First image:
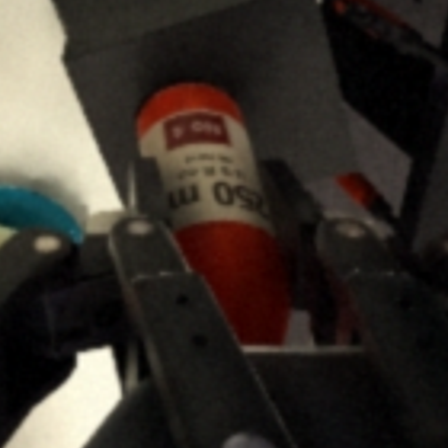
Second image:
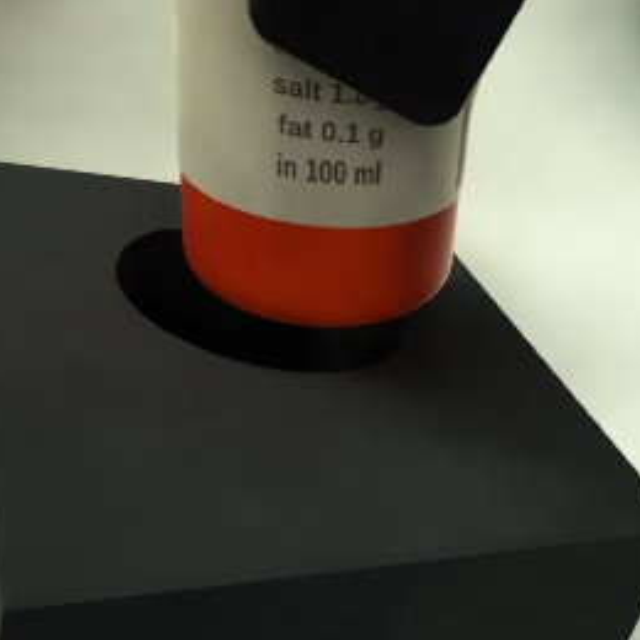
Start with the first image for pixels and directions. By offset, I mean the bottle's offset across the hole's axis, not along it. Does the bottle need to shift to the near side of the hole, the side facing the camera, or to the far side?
far
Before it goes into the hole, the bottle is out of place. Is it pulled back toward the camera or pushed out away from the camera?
Pulled back
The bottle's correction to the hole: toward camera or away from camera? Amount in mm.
Away from camera, 5.6 mm.
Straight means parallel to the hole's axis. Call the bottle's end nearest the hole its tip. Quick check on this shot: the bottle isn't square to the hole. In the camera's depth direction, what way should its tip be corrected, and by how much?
Away from the camera, 12°
